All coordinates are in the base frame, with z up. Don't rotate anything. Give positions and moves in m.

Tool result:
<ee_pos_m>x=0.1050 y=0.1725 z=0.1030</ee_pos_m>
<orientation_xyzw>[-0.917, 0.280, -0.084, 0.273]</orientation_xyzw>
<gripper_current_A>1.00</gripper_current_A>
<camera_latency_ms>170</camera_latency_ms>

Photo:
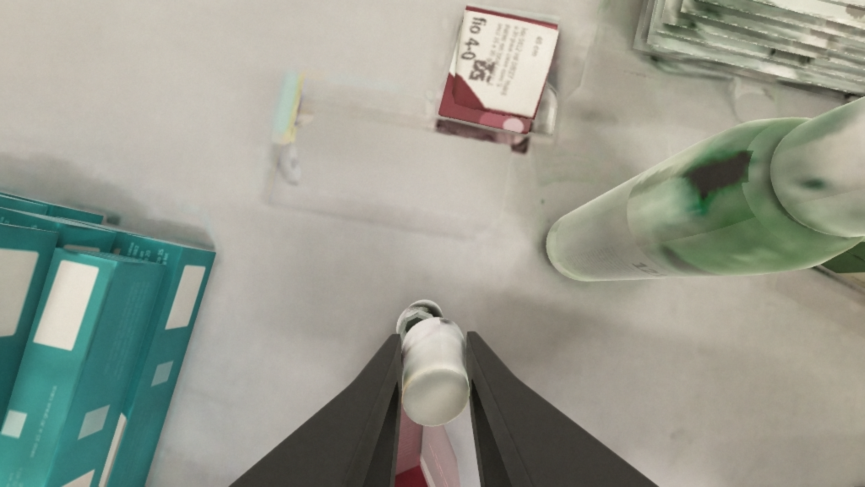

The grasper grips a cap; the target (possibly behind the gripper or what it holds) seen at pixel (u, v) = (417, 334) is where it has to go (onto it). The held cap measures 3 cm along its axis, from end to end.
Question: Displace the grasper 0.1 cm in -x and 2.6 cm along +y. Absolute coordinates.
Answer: x=0.1040 y=0.1985 z=0.1030
